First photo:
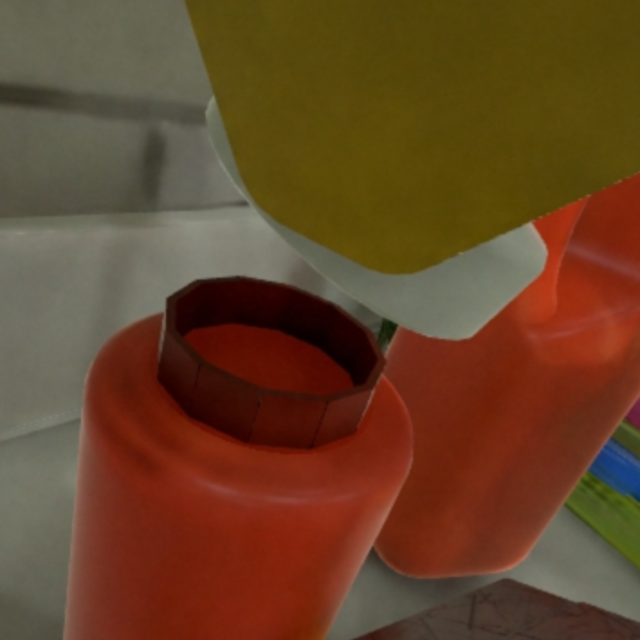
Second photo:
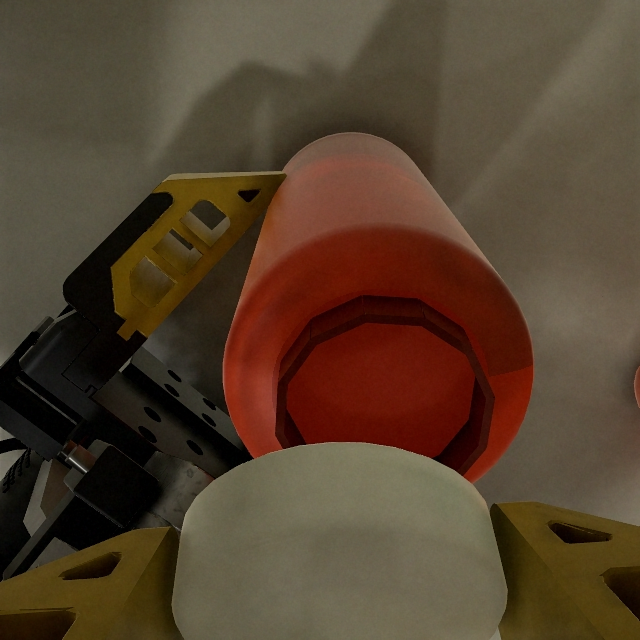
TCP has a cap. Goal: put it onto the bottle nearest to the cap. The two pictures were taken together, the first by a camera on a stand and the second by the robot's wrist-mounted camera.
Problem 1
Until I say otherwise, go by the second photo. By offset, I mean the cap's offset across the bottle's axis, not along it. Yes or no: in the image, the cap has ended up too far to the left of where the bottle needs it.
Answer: Yes

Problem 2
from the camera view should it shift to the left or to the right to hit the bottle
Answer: to the right

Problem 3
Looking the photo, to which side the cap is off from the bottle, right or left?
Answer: Left

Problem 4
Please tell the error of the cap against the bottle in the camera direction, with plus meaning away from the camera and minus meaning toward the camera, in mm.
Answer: +5.4 mm

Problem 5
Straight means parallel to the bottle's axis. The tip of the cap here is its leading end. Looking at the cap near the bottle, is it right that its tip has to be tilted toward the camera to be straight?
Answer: No

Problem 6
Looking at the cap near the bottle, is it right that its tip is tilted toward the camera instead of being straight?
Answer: Yes
